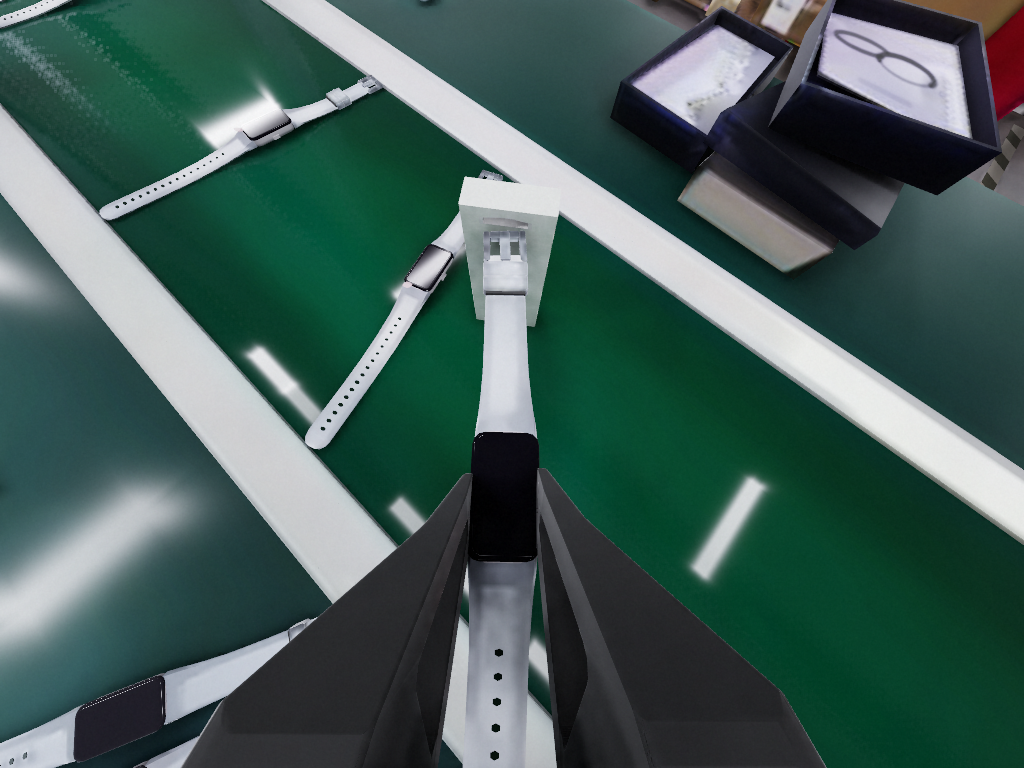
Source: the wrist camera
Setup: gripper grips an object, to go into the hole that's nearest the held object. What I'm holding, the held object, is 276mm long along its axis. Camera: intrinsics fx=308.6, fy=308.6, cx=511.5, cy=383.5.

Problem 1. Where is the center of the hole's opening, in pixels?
(505, 222)
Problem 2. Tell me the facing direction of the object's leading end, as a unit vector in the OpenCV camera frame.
[0.00, -0.95, 0.32]
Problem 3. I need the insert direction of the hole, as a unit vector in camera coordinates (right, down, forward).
[0.13, -0.94, 0.30]
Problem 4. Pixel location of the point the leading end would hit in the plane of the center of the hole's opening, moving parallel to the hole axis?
(505, 228)
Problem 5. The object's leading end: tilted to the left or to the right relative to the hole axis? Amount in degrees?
left, 7.0 deg
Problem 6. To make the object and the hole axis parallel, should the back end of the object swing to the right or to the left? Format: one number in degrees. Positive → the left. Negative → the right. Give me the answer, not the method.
7.0
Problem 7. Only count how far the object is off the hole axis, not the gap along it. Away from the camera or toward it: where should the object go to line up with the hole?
Toward it
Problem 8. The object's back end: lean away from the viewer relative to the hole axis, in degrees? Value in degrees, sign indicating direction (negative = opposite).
-1.7
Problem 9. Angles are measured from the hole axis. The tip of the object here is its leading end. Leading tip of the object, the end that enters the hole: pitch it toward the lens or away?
Toward the lens
